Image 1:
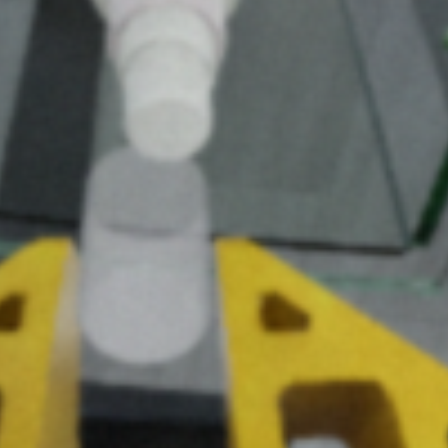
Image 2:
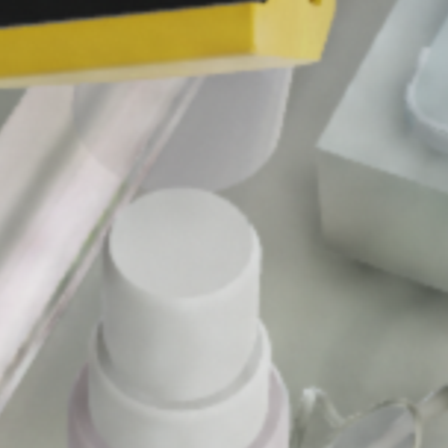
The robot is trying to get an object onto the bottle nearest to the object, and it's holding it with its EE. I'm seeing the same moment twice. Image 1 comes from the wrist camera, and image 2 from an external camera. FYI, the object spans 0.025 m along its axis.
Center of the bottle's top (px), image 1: (167, 130)
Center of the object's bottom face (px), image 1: (146, 194)
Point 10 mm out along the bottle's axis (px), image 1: (166, 176)
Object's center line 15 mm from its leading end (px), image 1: (144, 266)
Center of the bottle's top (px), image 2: (181, 241)
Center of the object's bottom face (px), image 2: (176, 112)
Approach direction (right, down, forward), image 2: [0.04, 0.59, 0.80]
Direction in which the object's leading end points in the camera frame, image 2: [-0.05, 0.56, 0.83]
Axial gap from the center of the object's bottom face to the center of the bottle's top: 11.9 mm
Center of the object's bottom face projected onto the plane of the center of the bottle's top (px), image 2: (173, 212)
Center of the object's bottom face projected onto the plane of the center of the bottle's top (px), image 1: (148, 138)
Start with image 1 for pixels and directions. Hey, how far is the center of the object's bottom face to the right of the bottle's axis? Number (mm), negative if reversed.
-2.7
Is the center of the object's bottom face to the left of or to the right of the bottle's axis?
Left
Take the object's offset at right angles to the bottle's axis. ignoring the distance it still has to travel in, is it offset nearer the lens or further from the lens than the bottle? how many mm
further from the lens, 1.6 mm
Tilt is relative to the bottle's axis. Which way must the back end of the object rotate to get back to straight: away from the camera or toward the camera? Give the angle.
Away from the camera, 6°
